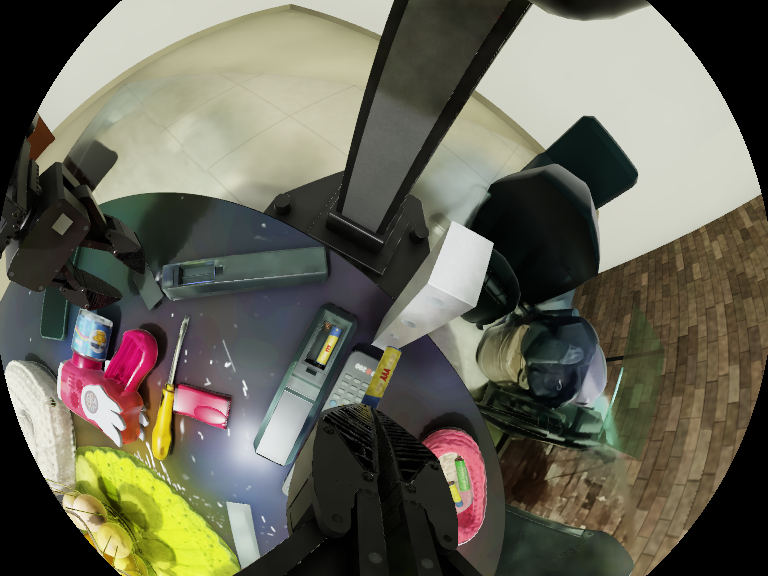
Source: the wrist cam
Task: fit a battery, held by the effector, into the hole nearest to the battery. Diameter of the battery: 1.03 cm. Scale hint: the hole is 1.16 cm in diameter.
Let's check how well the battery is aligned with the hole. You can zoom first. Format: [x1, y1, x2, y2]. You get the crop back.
[320, 300, 440, 420]
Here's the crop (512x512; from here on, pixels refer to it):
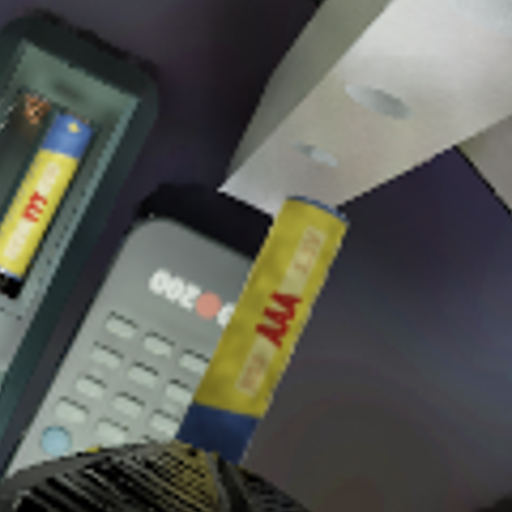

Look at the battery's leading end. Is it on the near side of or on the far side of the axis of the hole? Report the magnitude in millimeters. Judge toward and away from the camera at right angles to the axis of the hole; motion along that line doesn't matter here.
Unclear from this view: probably between 5 mm to the near side and 5 mm to the far side. I'd look again from closer, or from another side.

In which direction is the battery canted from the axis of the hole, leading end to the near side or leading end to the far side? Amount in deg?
1.9° to the far side

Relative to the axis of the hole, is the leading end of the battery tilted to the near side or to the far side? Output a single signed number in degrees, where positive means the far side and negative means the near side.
1.9
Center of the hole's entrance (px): [379, 102]
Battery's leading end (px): [318, 207]
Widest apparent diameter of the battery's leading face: 69 px
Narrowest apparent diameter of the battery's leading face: 15 px
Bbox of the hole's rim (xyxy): [345, 84, 414, 119]
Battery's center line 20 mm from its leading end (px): [264, 328]
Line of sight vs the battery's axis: 77.6°
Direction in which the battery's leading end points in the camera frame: [0.41, -0.83, 0.39]
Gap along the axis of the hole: 19 mm
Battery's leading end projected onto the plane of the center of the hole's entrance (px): [367, 96]
